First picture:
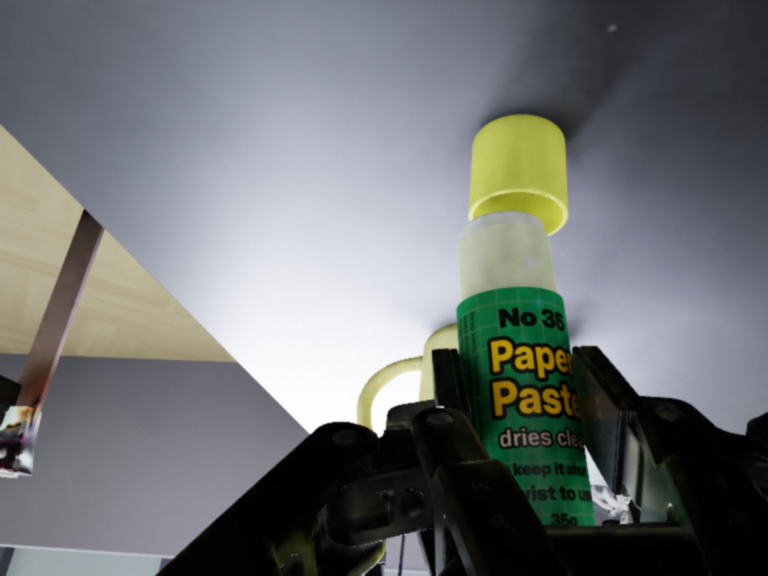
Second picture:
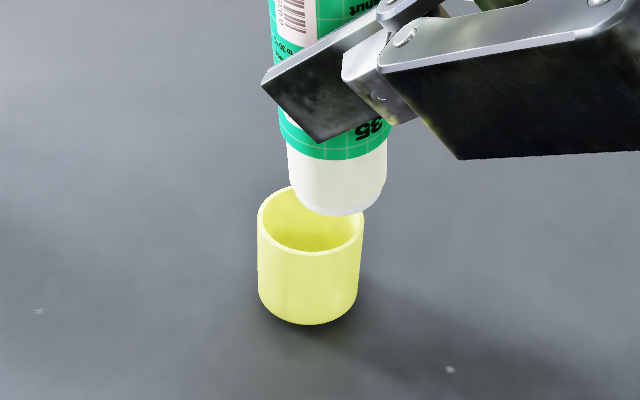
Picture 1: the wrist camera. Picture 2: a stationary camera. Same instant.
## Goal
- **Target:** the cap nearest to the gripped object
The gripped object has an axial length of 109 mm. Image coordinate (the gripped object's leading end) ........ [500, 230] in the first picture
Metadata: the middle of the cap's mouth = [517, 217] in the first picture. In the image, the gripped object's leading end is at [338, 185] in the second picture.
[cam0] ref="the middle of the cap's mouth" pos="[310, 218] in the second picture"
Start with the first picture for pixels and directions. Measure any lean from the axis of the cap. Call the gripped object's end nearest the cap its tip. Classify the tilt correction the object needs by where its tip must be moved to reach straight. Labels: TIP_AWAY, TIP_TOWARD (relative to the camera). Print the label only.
TIP_AWAY
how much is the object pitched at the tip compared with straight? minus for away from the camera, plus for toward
+3.7°
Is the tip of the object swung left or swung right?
It's swung left.
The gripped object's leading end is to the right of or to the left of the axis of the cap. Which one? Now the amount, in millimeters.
4.9 mm left
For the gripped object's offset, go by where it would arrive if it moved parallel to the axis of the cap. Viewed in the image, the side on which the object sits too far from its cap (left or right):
Left
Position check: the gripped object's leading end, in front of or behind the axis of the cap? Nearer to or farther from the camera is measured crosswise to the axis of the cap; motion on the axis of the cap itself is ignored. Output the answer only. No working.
in front
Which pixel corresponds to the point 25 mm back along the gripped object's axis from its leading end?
[509, 308]
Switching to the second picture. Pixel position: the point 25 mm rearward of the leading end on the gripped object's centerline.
[335, 119]
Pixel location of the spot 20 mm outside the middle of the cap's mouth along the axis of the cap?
[313, 163]
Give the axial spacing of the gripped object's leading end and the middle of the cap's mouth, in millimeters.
9.0
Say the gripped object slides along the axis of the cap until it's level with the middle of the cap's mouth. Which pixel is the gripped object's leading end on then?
[336, 209]
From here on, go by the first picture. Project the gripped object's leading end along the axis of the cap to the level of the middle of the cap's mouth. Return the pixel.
[501, 205]
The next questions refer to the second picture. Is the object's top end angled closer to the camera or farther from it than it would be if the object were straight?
It's angled closer to the camera.
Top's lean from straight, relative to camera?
5.9° toward the camera.
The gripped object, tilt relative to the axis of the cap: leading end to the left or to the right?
right
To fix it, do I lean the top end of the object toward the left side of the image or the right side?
Right side
